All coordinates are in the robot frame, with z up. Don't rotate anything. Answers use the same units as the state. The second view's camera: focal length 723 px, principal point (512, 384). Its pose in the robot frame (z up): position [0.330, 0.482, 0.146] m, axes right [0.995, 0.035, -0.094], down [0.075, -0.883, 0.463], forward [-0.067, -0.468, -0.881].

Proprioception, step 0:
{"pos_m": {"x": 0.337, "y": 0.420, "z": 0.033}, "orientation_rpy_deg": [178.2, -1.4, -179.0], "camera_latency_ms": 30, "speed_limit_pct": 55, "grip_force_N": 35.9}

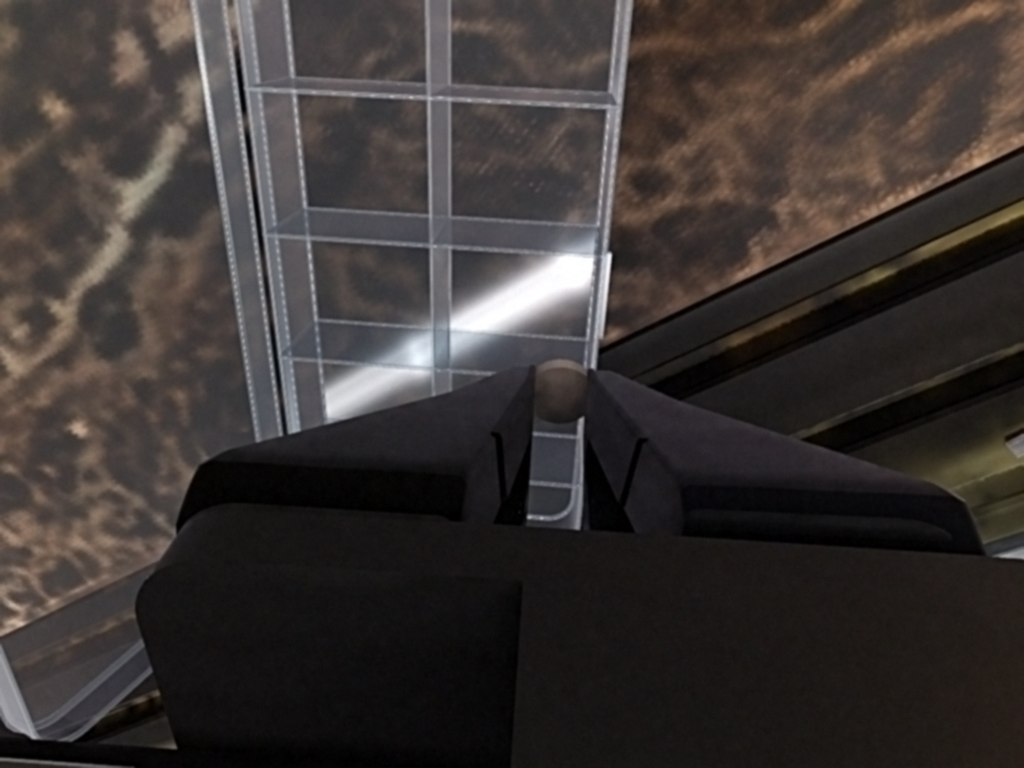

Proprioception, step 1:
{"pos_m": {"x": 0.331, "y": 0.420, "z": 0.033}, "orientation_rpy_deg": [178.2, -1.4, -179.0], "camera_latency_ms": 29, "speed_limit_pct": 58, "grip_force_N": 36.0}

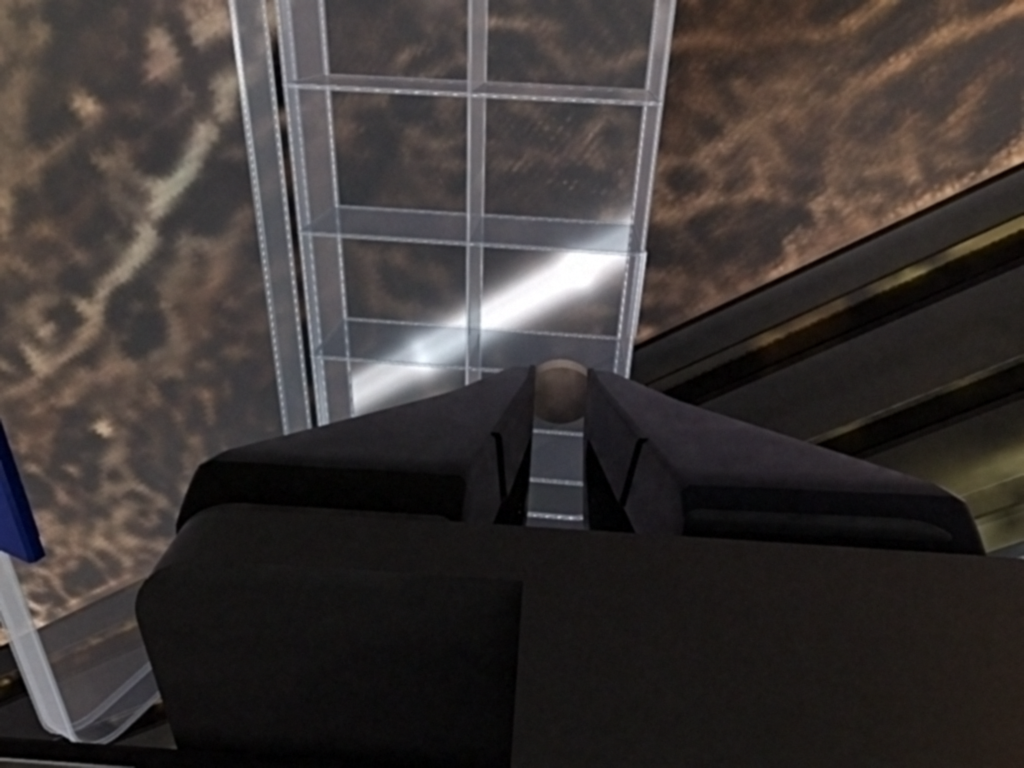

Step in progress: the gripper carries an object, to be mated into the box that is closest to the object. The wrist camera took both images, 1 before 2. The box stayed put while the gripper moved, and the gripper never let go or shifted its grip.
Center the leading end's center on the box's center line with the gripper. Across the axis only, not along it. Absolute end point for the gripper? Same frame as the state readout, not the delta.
{"x": 0.328, "y": 0.429, "z": 0.033}
